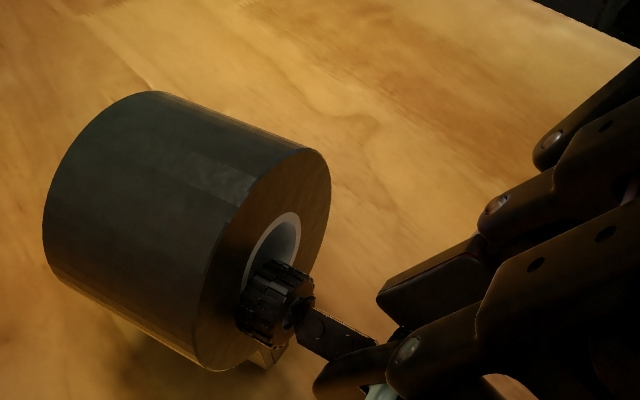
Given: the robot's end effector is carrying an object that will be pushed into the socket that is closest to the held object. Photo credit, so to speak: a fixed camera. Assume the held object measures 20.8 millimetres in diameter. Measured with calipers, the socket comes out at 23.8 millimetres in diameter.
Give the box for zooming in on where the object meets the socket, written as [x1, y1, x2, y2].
[150, 140, 410, 400]
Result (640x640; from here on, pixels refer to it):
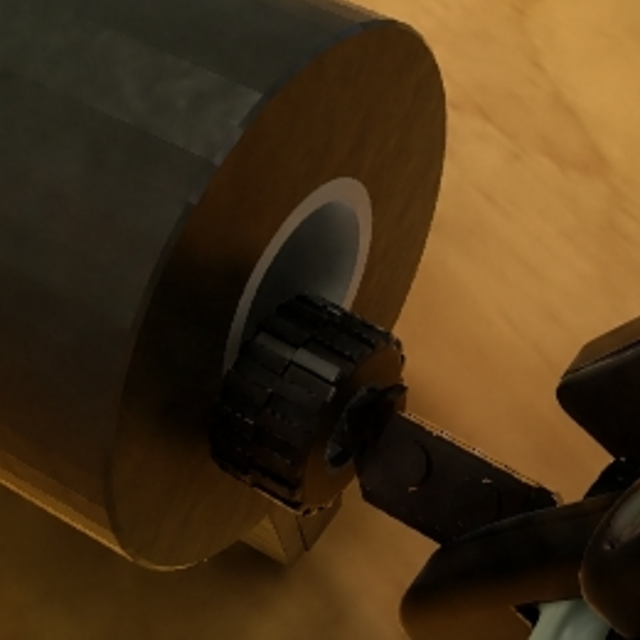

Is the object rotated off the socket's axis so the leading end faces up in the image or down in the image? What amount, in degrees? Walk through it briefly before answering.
Leading end at (266, 378)
30 mm back along its center line: (509, 513)
If it were straight, that would be at (514, 506)
The difference has a component of 8.2 px down in the image
At about 10.32 px/mm, that's 8.2 / 10.32 = 0.8 mm
Its tail end leans asin(0.8 / 30) = 2° that way, so its leading end points up in the image
Answer: Up, 2°

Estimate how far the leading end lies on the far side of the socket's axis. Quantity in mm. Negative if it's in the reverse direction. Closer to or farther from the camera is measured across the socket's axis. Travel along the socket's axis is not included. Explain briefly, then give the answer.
Leading end at (266, 378), socket at (301, 299)
Gap along the axis ≈ 2.5 mm
Pushed straight in, it lands at (246, 368)
Its miss has a component of 18.1 px closer to the camera
Scale that way ≈ 3.64 px/mm
Offset = 18.1 / 3.64 = 5.0 mm
Answer: -5.0

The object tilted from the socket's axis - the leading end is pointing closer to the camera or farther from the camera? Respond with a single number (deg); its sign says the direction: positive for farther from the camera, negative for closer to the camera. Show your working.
Leading end at (266, 378)
30 mm back along its center line: (509, 513)
If it were straight, that would be at (514, 506)
The difference has a component of 1.4 px closer to the camera
At about 2.19 px/mm, that's 1.4 / 2.19 = 0.6 mm
Its tail end leans asin(0.6 / 30) = 1° that way, so its leading end points farther from the camera
Answer: 1

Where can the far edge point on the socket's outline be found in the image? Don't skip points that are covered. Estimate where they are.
(335, 319)

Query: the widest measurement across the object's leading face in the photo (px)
198 px

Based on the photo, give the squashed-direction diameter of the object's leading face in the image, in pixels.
79 px

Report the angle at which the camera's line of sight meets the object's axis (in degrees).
66°

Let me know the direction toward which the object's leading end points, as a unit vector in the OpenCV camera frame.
[-0.84, -0.38, 0.39]

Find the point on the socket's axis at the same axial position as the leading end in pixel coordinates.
(320, 308)
